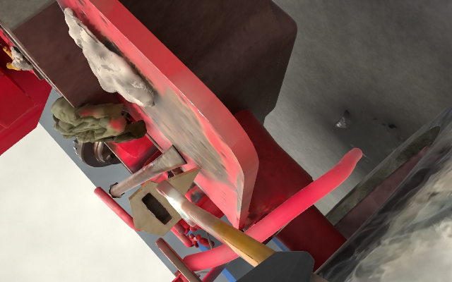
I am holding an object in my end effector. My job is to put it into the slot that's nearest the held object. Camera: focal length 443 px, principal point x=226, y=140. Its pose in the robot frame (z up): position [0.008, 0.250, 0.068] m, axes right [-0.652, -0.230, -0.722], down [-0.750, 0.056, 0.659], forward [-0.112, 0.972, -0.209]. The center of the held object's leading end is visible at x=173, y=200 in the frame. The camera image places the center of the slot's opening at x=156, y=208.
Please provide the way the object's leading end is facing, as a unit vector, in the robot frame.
[0.10, 0.99, 0.03]
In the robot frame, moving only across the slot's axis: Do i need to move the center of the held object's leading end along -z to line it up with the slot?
no
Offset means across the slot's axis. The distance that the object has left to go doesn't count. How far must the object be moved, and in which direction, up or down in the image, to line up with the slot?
26 mm down
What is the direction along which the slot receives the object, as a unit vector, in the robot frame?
[0.00, 1.00, 0.00]
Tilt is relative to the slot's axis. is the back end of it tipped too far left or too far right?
right
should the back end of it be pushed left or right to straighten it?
left
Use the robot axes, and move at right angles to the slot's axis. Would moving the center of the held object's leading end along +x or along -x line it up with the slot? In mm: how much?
23 mm -x
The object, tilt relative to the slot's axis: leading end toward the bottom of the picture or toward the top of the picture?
up
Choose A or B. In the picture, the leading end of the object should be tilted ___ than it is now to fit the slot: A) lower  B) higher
A
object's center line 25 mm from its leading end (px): x=182, y=205
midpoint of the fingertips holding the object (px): x=313, y=272
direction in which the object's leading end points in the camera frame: [-0.32, 0.00, 0.95]
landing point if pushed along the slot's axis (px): x=151, y=186
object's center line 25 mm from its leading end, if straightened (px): x=178, y=203
